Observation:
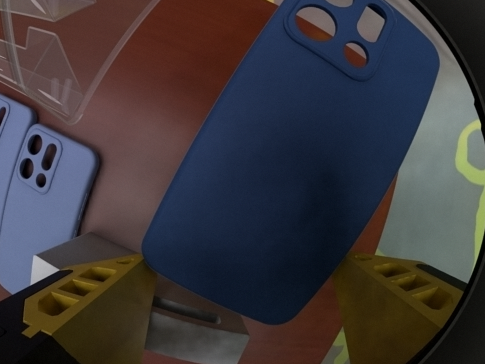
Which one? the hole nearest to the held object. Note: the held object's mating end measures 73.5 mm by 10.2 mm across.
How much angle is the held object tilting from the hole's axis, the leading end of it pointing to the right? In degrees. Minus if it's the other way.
-10
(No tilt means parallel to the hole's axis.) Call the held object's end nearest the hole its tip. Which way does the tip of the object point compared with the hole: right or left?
Left
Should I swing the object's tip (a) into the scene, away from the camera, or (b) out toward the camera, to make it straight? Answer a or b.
b
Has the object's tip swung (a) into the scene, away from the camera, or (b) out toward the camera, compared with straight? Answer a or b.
a
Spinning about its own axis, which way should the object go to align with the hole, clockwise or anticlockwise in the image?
It should go anticlockwise.
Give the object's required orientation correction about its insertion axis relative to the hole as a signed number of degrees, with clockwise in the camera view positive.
-6°
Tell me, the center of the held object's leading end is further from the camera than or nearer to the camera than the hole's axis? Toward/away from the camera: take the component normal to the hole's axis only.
nearer
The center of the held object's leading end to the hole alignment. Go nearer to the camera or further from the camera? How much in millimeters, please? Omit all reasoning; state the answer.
8.0 mm further
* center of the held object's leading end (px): [211, 296]
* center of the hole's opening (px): [147, 298]
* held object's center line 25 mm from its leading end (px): [241, 255]
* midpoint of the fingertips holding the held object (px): [244, 267]
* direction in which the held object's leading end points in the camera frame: [-0.51, 0.85, 0.11]
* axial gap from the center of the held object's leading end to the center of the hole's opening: 16.2 mm
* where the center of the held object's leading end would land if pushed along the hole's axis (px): [200, 325]
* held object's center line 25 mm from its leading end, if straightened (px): [230, 245]
